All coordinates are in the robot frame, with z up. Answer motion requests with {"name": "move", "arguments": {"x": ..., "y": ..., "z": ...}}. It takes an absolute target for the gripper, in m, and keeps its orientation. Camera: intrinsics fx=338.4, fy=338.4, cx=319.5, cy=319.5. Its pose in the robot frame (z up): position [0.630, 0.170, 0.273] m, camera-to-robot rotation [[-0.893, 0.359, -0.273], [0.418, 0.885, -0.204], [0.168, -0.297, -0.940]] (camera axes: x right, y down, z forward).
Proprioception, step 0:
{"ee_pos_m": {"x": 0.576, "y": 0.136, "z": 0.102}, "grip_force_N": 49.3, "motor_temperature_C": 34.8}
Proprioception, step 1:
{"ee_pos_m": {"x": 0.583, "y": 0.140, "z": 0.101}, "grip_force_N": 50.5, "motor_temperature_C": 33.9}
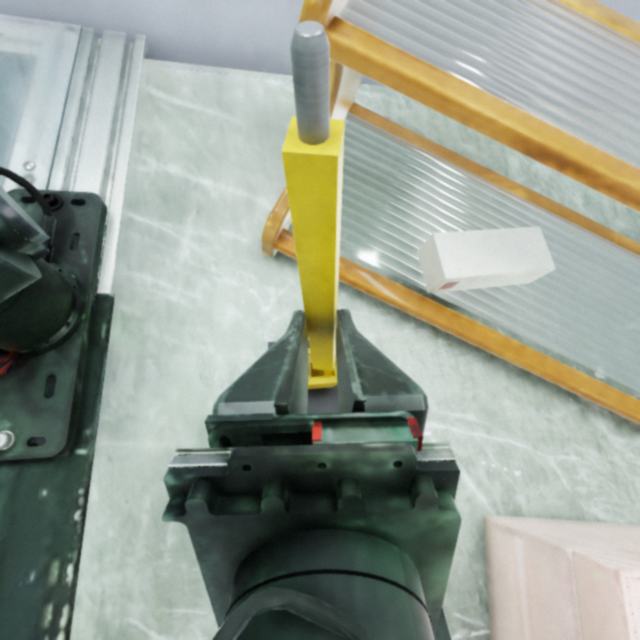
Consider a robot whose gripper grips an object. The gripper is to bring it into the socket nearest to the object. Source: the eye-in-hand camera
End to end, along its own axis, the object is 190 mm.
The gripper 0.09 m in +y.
{"name": "move", "arguments": {"x": 0.583, "y": 0.230, "z": 0.101}}
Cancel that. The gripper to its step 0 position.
{"name": "move", "arguments": {"x": 0.576, "y": 0.136, "z": 0.102}}
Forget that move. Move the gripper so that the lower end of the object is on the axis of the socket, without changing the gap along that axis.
{"name": "move", "arguments": {"x": 0.585, "y": 0.141, "z": 0.101}}
